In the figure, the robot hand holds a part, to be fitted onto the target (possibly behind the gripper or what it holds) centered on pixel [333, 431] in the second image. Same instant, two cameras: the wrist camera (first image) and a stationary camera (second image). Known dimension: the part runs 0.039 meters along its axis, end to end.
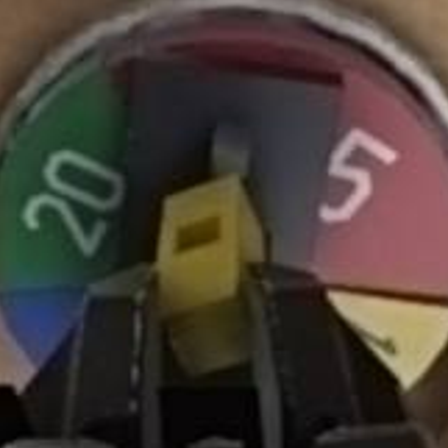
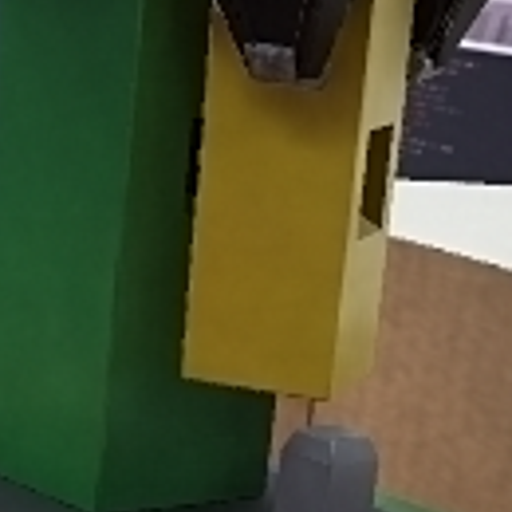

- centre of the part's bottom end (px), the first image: [214, 217]
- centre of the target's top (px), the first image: [230, 166]
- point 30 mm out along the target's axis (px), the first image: [224, 248]
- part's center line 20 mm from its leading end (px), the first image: [213, 272]
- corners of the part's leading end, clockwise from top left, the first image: [164, 198], [235, 172], [263, 235], [193, 259]
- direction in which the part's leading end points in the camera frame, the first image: [0.09, -0.35, 0.93]
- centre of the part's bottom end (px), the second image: [278, 376]
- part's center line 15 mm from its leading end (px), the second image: [295, 210]
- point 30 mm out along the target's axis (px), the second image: [378, 77]
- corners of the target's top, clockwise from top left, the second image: [287, 426], [333, 422], [379, 437], [332, 441]
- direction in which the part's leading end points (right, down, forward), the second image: [-0.07, 0.92, 0.38]
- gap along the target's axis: 3 mm
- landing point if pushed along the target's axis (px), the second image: [274, 407]
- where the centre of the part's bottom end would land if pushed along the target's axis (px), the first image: [215, 209]
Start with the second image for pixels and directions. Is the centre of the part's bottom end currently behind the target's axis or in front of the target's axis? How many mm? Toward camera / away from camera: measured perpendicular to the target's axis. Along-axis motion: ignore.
8 mm behind
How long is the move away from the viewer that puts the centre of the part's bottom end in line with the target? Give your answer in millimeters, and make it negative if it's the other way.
-8
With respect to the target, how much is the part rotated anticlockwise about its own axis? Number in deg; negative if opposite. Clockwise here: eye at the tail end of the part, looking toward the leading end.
+30
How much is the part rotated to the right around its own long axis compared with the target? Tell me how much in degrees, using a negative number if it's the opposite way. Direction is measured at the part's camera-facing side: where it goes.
+30
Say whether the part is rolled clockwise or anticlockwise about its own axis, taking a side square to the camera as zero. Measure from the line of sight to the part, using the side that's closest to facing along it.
clockwise
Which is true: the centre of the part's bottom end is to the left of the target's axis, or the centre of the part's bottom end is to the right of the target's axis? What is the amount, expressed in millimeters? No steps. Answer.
6 mm left
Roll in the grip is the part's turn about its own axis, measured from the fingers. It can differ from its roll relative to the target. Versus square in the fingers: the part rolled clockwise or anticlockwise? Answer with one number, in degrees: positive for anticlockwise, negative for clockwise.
+20
